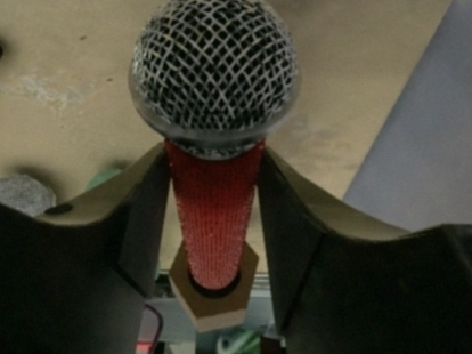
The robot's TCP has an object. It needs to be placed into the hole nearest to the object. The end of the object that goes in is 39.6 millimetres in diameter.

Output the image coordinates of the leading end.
(214, 259)
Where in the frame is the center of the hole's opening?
(214, 265)
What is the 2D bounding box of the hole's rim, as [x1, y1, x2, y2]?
[186, 236, 242, 298]
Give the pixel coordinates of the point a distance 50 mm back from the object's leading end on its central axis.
(214, 238)
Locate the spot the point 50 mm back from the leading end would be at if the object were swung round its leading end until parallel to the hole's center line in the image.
(213, 233)
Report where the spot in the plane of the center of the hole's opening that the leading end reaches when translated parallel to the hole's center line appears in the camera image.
(214, 269)
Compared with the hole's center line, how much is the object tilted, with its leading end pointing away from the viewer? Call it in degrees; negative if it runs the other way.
3
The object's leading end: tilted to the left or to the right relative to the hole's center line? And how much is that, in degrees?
0°
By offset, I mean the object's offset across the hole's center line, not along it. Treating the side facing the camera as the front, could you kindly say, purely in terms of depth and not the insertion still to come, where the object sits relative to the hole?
In front of it
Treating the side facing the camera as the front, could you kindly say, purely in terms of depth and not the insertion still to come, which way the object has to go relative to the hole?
Toward the back
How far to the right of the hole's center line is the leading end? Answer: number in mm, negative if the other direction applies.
-0.4
